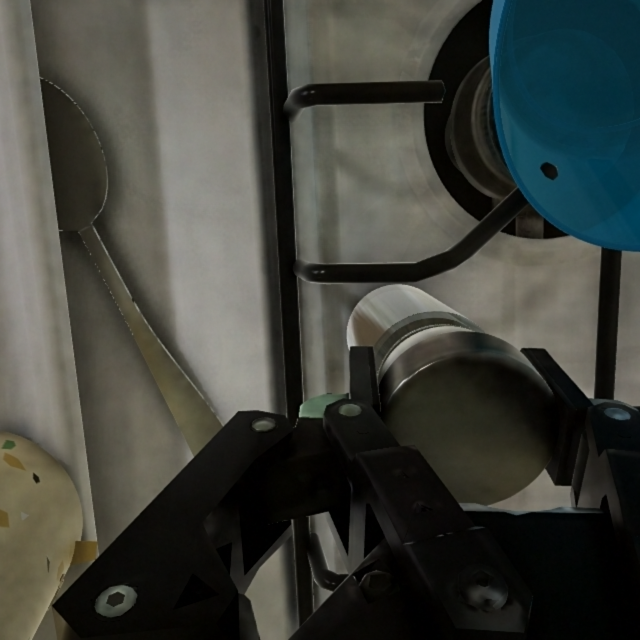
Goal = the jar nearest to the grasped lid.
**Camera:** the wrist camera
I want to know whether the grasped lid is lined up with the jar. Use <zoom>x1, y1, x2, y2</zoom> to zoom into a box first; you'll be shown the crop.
<zoom>260, 250, 570, 560</zoom>
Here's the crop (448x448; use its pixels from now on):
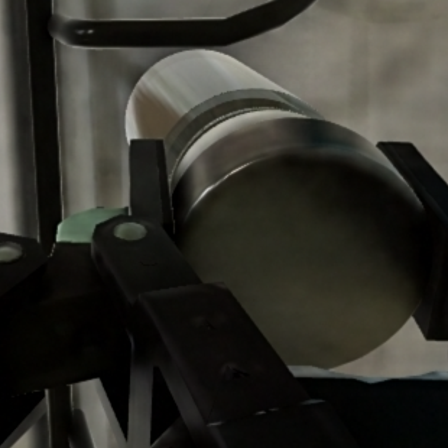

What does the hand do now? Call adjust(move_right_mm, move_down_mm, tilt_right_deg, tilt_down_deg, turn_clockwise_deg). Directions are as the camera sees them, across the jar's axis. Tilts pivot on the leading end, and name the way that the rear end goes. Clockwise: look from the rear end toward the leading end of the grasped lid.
adjust(-0.4, 0.1, 2, -10, 0)
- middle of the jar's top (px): (273, 217)
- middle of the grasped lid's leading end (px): (284, 227)
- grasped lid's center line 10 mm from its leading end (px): (296, 256)
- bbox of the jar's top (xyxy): [171, 116, 375, 313]
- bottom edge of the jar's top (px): (269, 315)
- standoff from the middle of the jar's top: 6 mm
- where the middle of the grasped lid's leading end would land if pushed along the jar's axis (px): (275, 216)
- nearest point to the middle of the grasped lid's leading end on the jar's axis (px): (282, 228)
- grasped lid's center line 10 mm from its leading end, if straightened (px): (299, 246)
